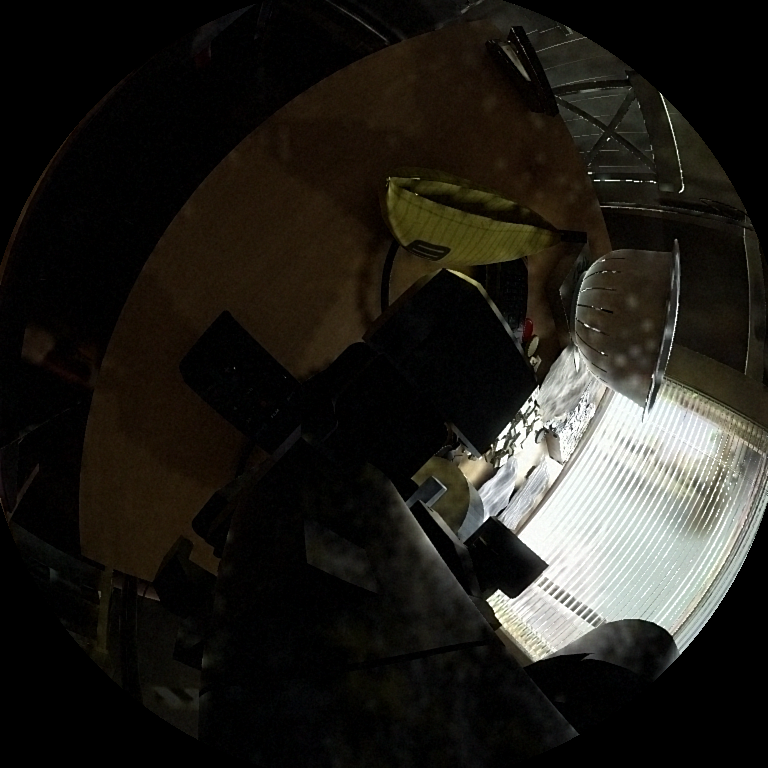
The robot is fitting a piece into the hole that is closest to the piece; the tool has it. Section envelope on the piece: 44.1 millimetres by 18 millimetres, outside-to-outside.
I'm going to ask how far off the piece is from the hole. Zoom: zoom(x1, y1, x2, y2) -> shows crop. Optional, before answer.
zoom(250, 290, 520, 560)
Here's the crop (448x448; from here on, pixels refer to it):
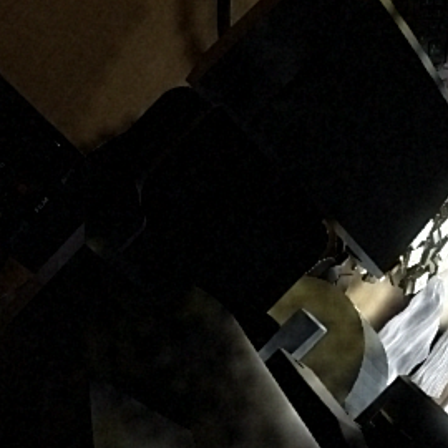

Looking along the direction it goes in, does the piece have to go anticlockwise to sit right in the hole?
No

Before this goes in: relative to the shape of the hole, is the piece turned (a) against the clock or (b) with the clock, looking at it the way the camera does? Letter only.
a

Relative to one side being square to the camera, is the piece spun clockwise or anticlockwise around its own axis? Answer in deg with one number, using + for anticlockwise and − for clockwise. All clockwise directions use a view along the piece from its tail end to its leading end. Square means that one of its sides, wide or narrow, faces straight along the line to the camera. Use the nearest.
-11

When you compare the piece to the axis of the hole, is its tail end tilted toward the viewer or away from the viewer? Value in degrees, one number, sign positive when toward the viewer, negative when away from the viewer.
-10

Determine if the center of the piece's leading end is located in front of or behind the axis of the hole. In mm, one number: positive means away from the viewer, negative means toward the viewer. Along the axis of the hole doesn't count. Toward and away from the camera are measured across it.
14

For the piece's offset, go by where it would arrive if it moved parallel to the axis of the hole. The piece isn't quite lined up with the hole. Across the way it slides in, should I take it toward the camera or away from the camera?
toward

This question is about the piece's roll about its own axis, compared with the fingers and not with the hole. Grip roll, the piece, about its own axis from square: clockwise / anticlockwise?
Anticlockwise

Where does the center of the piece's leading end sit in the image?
(242, 352)

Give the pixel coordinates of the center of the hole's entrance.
(278, 352)

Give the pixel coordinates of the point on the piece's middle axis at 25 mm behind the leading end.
(209, 328)

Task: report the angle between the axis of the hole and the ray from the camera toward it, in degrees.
33°

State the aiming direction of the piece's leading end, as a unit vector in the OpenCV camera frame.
[0.62, 0.66, 0.43]

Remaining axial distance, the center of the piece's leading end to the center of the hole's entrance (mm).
4 mm

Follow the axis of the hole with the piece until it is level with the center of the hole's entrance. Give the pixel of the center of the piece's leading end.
(246, 354)

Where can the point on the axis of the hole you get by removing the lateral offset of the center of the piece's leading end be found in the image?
(274, 350)

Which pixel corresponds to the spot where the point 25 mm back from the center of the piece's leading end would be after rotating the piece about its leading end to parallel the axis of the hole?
(214, 332)
